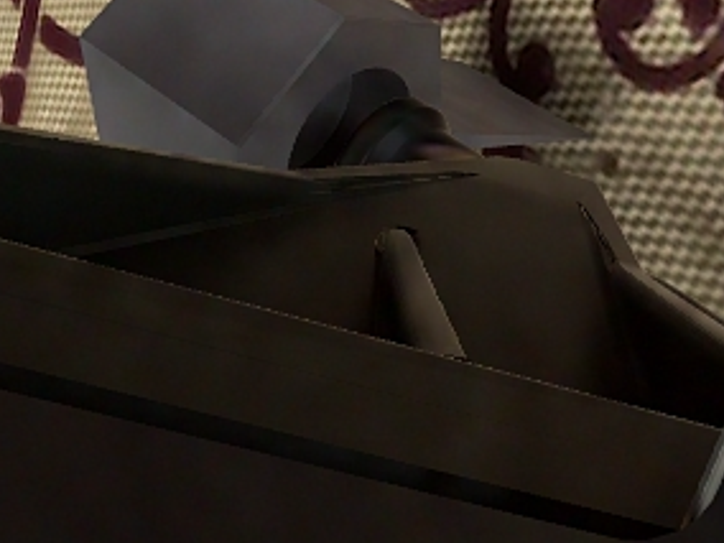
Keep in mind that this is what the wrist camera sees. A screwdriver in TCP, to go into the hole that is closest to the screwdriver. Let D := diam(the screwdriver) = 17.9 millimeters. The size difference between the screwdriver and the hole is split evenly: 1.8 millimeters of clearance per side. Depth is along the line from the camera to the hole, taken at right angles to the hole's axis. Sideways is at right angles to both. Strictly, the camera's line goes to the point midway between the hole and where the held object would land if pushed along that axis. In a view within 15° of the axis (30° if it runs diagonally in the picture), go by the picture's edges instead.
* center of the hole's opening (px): [351, 144]
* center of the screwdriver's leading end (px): [378, 156]
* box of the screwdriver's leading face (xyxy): [326, 94, 426, 219]
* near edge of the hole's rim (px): [307, 116]
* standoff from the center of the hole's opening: 0.0047 m
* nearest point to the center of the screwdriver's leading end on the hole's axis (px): [376, 160]
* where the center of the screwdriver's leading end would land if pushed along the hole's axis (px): [353, 140]
